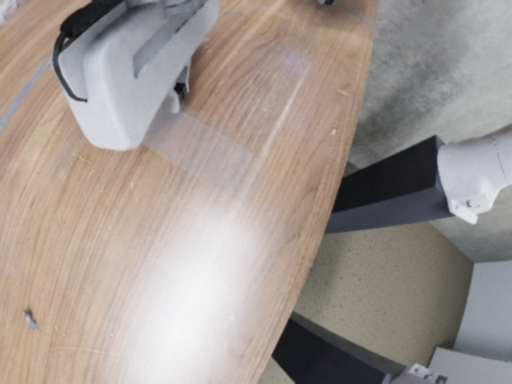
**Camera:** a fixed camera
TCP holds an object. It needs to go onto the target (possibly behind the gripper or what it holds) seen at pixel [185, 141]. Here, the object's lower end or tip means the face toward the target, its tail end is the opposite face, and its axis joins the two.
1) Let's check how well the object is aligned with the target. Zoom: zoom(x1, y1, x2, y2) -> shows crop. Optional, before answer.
zoom(70, 40, 350, 320)
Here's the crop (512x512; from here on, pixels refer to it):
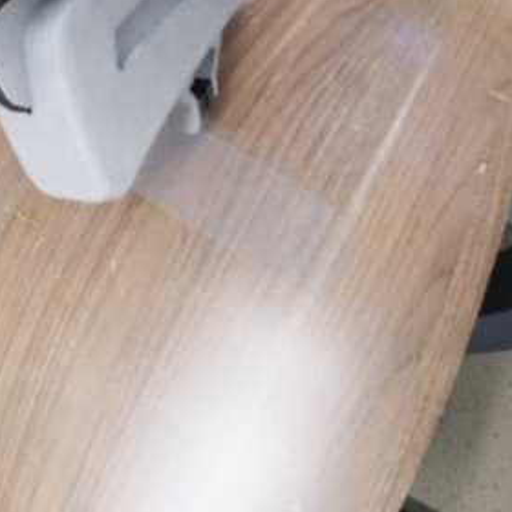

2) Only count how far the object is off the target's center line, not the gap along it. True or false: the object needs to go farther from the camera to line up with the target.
True

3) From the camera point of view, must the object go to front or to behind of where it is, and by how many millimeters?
To behind, 11.0 mm

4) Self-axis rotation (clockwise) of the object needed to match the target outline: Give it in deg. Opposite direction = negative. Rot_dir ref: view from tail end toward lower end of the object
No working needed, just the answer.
-1
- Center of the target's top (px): [211, 186]
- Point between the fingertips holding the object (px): [195, 114]
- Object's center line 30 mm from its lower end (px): [243, 168]
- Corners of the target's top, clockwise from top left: [146, 97], [339, 207], [291, 292], [87, 169]
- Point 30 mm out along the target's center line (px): [211, 164]
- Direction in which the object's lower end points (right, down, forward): [-0.35, 0.18, 0.92]

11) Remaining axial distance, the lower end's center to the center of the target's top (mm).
Hard to tell at this size: probably 2 to 31 mm. A closer look would help.
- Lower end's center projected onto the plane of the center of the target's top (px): [233, 203]
